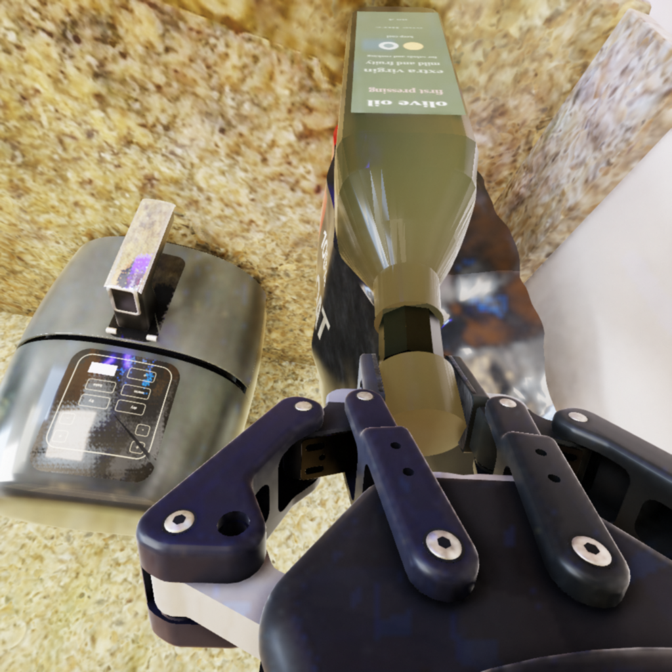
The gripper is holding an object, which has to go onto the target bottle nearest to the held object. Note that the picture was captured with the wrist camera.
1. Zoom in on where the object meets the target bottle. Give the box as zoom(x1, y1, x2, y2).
zoom(290, 300, 470, 480)
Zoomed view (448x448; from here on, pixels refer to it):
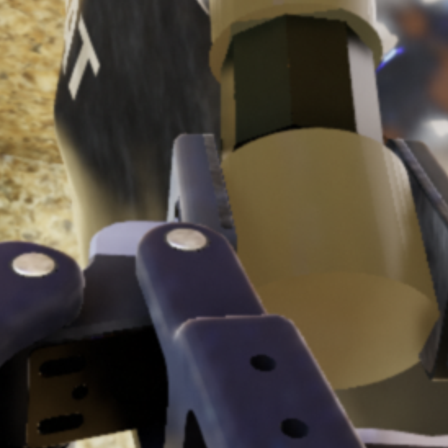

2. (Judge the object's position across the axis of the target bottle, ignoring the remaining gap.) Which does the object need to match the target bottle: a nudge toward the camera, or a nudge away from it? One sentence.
It needs a nudge away from the camera.

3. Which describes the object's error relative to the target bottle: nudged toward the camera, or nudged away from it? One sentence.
It's nudged toward the camera.

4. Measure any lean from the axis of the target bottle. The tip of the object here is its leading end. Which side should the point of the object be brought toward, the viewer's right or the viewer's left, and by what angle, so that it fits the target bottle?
The viewer's right, 3°

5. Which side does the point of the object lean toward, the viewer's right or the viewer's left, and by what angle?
The viewer's left, 3°

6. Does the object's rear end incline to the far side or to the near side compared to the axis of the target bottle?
Near side

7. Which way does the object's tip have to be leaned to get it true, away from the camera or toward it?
Toward
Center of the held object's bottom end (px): x=304, y=193
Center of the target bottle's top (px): x=302, y=168
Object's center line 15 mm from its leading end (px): x=315, y=273
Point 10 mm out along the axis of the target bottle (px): x=306, y=222
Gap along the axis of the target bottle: 7 mm
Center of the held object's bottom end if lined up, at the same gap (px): x=304, y=203
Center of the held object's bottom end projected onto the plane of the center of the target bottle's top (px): x=302, y=157
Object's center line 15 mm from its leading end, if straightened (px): x=310, y=281
